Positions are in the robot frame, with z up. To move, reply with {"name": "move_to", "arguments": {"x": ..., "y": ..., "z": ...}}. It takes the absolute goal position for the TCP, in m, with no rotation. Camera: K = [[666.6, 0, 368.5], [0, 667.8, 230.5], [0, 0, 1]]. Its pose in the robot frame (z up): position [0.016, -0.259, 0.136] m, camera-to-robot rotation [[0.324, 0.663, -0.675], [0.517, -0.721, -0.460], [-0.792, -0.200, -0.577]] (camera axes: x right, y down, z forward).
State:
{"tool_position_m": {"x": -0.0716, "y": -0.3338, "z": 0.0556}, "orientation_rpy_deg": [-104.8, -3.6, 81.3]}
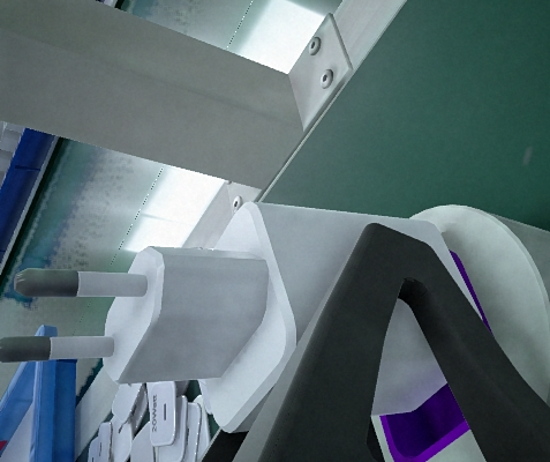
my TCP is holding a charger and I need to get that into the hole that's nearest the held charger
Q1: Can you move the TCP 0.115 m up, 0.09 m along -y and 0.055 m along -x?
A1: {"name": "move_to", "arguments": {"x": -0.1266, "y": -0.4238, "z": 0.1706}}

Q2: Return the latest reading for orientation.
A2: [-104.8, -3.6, 81.3]
